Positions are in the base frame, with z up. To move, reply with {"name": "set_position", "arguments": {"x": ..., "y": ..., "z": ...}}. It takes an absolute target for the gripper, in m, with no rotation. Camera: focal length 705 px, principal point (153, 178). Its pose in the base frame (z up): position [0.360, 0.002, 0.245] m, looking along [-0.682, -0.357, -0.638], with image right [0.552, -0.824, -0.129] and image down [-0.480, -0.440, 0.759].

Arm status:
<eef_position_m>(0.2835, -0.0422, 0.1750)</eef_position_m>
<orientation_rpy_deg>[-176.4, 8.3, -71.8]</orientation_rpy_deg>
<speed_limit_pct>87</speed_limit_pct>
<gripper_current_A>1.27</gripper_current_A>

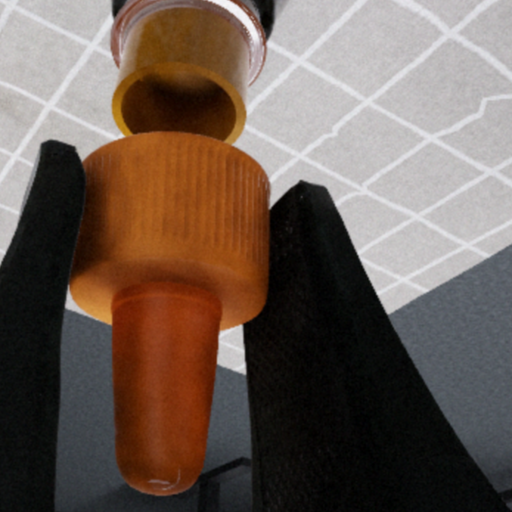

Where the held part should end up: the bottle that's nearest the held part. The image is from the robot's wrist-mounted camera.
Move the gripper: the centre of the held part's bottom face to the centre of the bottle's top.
{"name": "set_position", "arguments": {"x": 0.2800, "y": -0.0431, "z": 0.1545}}
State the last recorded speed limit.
87%
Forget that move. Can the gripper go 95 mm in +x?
{"name": "set_position", "arguments": {"x": 0.3785, "y": -0.0422, "z": 0.1750}}
